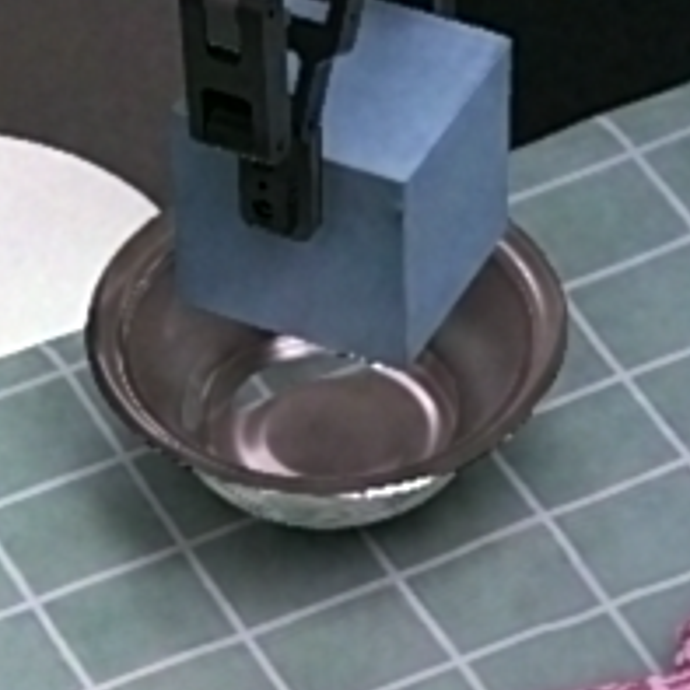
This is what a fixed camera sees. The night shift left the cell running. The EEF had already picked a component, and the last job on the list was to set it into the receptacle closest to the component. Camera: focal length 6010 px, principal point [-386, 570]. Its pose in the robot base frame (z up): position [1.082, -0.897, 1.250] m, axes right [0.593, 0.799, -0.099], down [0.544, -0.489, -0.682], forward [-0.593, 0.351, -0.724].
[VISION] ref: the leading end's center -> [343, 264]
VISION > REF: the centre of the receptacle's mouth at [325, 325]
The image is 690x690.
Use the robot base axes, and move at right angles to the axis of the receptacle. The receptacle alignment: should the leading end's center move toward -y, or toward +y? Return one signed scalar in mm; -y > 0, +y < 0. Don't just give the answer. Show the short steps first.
Move to the right ≈ -5.3 mm, along [0.65, 0.76, 0.00]
Move further from the camera ≈ 2.0 mm, along [-0.76, 0.65, 0.00]
y: -5.3 × 0.76 + 2.0 × 0.65 = -2.7 mm
=> 2.7

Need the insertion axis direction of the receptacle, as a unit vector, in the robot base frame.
[0.00, 0.00, -1.00]

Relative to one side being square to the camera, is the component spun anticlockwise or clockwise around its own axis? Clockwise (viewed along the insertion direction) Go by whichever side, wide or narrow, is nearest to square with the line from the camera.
Clockwise

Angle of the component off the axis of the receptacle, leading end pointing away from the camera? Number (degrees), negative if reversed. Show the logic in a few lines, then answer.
If it were straight, the component would be seen about 46° from end-on
It's seen about 49° from end-on
Its top leans 49 - 46 = 3° further from the camera, so its leading end points nearer to the camera
=> -3

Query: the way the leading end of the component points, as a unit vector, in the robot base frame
[0.03, -0.04, -1.00]

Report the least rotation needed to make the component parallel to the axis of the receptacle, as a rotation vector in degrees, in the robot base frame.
[2, 2, 0]

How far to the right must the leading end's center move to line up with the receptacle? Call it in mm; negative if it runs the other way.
-5.3

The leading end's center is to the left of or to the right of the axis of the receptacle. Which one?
Right

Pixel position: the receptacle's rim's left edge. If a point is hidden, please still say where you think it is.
[91, 330]

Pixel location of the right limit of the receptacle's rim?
[560, 320]

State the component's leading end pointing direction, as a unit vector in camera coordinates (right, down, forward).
[0.08, 0.72, 0.69]

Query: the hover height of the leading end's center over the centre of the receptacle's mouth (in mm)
25.8

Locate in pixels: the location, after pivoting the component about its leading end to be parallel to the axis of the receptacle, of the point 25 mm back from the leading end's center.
[342, 199]

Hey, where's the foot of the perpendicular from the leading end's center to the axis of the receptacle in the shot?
[324, 260]

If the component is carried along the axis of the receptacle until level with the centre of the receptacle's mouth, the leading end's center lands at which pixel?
[344, 330]
